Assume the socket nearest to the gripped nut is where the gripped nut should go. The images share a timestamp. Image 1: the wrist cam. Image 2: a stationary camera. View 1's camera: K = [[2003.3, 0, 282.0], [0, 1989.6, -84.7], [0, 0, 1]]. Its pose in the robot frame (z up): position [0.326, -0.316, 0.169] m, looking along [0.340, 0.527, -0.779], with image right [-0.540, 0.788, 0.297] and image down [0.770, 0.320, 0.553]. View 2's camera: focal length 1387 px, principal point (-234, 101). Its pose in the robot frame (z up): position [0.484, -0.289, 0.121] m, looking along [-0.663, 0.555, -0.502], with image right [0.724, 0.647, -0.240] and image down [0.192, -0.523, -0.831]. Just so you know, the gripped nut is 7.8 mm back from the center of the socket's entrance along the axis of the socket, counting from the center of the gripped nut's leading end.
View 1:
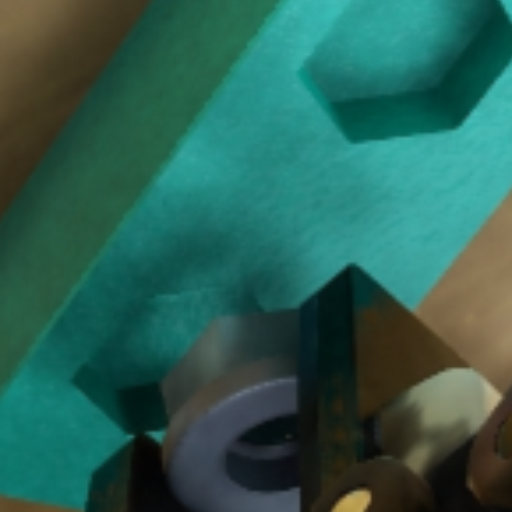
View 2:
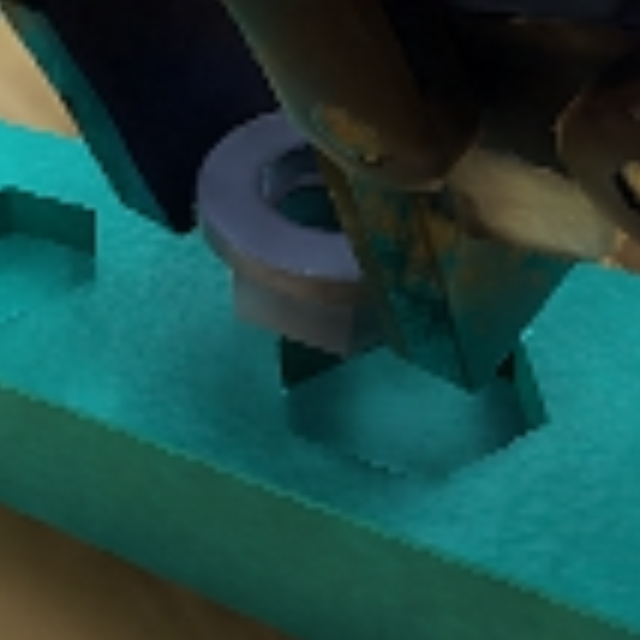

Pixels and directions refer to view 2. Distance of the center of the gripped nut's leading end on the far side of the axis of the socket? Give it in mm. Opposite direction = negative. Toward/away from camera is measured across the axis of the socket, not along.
5

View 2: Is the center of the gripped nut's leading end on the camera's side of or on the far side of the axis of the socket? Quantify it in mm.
far side, 5 mm

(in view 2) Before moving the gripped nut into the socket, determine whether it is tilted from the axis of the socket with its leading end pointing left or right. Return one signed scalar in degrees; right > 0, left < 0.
-2

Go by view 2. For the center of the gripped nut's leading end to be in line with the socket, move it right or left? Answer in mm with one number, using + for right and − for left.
6

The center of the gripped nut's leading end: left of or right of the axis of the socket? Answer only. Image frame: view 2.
left

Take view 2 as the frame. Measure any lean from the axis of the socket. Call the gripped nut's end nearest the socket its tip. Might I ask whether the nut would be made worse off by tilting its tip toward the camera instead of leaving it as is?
No

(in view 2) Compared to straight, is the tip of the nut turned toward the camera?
No
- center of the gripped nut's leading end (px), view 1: (257, 369)
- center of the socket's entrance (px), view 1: (182, 361)
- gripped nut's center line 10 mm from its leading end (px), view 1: (277, 441)
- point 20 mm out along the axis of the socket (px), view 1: (232, 501)
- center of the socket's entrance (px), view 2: (406, 379)
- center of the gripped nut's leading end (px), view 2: (332, 278)
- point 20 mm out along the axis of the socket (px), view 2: (404, 210)
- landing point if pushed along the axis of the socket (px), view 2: (335, 338)
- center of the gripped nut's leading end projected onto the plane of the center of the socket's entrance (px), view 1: (236, 318)

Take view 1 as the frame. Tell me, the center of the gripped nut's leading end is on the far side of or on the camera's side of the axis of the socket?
camera's side

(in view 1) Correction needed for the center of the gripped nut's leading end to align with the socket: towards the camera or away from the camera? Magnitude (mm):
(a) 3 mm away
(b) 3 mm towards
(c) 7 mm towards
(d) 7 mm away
a
